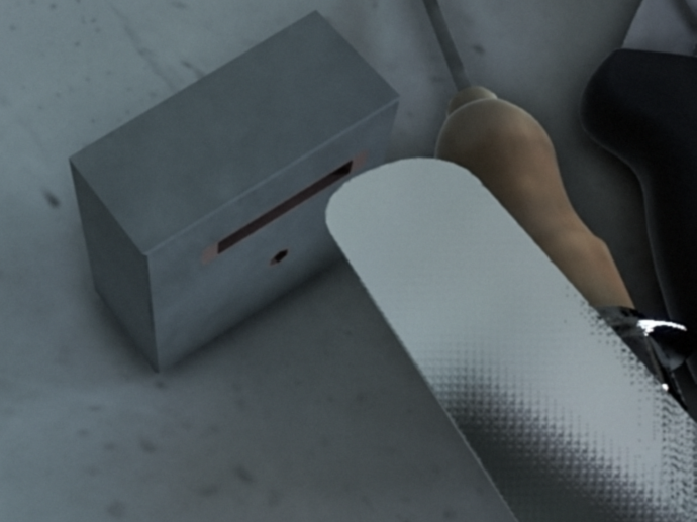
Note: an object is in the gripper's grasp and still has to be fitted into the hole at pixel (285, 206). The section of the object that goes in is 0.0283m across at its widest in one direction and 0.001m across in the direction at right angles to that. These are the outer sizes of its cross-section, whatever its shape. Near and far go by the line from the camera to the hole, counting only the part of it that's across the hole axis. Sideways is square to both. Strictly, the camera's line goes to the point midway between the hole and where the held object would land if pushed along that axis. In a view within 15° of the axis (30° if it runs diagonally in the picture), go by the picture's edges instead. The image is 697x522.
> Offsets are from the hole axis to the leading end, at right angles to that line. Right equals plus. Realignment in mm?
-17.0 mm
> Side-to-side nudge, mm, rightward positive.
-17.0 mm
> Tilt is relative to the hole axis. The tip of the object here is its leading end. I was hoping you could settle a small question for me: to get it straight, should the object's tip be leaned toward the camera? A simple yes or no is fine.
Yes
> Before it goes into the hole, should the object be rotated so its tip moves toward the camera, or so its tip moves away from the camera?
It should be rotated so its tip moves toward the camera.
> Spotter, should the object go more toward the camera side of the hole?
No
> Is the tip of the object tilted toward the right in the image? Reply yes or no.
yes
